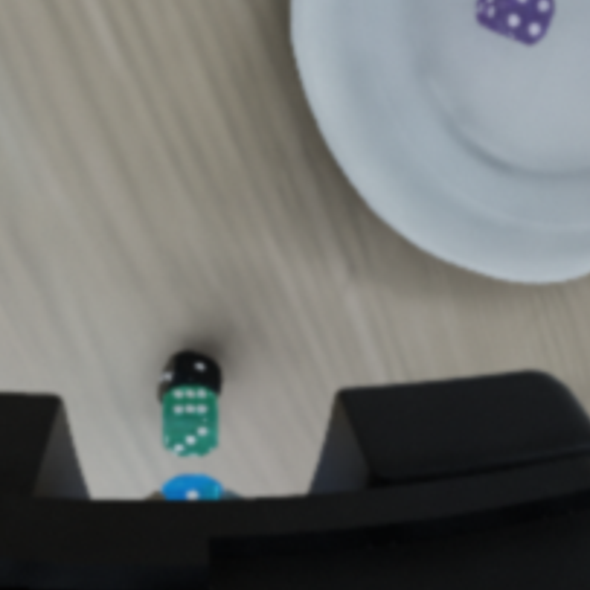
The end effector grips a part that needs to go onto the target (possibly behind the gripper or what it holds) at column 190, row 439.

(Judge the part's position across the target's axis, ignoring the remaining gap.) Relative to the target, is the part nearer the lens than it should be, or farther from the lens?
Farther

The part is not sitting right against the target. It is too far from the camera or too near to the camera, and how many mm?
Too far from the camera, by 3 mm.

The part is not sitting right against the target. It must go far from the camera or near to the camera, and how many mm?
Near to the camera, by 3 mm.
